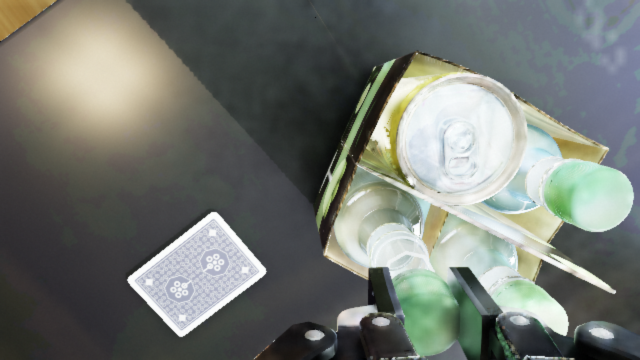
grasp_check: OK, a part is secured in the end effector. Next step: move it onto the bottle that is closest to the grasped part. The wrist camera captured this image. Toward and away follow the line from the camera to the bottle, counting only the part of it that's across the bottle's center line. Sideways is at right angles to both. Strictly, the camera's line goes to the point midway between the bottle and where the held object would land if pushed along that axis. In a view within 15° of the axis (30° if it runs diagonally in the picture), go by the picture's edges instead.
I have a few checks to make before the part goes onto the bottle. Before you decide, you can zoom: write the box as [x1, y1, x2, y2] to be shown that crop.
[360, 220, 500, 360]
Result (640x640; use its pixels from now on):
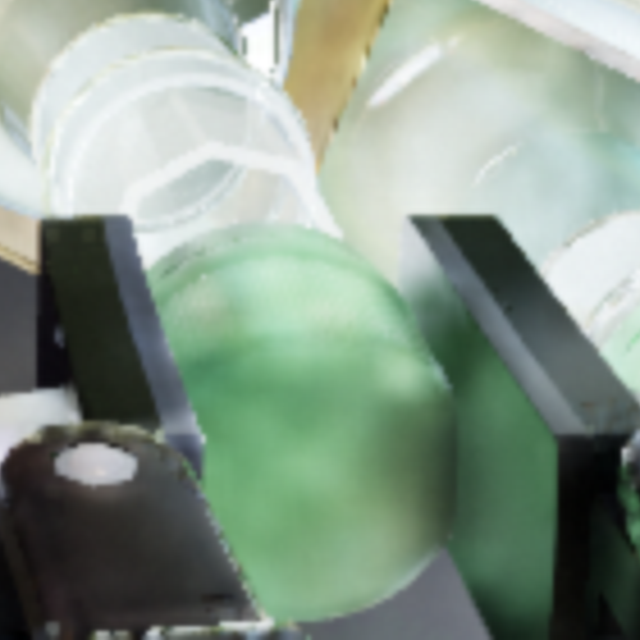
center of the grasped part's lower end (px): (259, 358)
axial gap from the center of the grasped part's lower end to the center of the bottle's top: 5.3 mm
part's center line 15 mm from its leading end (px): (295, 454)
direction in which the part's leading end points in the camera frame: [0.03, -0.23, 0.97]
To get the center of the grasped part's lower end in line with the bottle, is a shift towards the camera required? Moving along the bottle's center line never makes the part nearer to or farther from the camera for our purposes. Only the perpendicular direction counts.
yes
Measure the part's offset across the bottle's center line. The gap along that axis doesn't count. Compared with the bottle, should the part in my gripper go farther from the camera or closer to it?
It should go closer to the camera.
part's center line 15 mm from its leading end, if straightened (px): (308, 448)
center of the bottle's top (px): (222, 255)
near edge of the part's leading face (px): (189, 236)
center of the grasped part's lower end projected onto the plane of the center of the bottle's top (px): (243, 330)
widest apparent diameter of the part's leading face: 303 px
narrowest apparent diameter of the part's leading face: 272 px
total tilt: 4°
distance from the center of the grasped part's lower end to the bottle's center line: 7.1 mm
